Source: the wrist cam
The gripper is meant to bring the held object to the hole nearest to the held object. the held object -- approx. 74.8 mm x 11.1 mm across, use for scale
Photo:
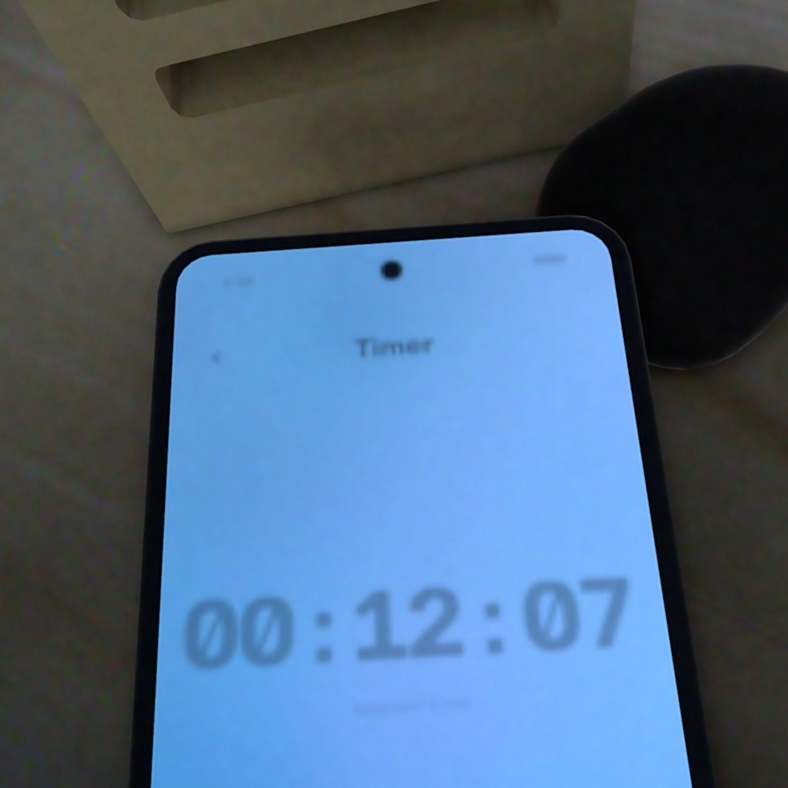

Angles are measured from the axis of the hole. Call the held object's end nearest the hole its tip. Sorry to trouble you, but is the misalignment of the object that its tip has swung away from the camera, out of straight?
No
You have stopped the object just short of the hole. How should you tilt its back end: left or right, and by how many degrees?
Right, 6°
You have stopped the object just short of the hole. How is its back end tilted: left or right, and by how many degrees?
Left, 6°
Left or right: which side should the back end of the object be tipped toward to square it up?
Right
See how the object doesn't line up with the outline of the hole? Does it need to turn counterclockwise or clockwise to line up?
counterclockwise
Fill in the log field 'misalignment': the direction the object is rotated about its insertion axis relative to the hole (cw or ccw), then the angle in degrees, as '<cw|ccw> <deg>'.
cw 5
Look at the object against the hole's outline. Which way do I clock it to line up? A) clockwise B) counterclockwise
B
